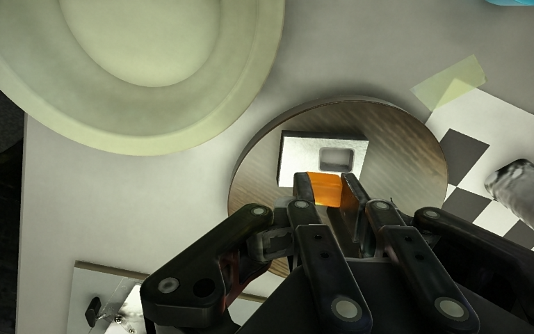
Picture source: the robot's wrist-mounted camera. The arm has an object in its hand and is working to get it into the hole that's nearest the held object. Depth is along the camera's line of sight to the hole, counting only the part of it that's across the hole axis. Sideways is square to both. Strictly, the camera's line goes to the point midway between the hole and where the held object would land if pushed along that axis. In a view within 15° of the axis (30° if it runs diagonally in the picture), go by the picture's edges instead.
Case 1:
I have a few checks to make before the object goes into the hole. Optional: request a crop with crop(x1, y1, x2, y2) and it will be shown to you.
crop(230, 70, 380, 220)
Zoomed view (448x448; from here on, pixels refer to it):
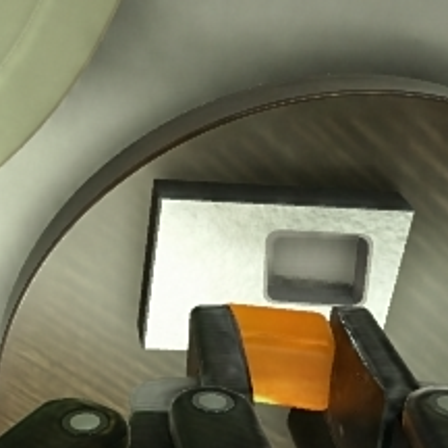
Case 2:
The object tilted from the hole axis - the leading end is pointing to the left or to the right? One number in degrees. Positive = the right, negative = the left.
9
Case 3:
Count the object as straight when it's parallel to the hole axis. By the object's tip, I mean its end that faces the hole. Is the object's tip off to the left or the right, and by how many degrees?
The right, 9°
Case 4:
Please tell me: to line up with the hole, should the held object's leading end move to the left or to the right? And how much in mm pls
right, 15 mm
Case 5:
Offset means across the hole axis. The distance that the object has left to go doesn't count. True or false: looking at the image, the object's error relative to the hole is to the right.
False
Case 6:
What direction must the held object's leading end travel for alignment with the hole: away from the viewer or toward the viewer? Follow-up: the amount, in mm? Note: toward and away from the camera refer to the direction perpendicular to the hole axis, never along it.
away, 8 mm
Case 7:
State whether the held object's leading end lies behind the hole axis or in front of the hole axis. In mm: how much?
in front, 8 mm
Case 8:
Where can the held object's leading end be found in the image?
[270, 337]
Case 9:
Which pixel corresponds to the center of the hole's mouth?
[317, 270]
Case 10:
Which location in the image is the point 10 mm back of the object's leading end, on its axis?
[274, 368]
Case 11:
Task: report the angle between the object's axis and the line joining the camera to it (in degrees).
34°
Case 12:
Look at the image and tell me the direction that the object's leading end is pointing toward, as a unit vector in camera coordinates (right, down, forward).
[0.09, -0.52, 0.85]
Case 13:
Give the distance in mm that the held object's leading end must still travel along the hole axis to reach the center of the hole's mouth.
28 mm
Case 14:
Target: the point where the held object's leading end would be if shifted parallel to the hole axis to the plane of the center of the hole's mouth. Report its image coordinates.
[242, 272]
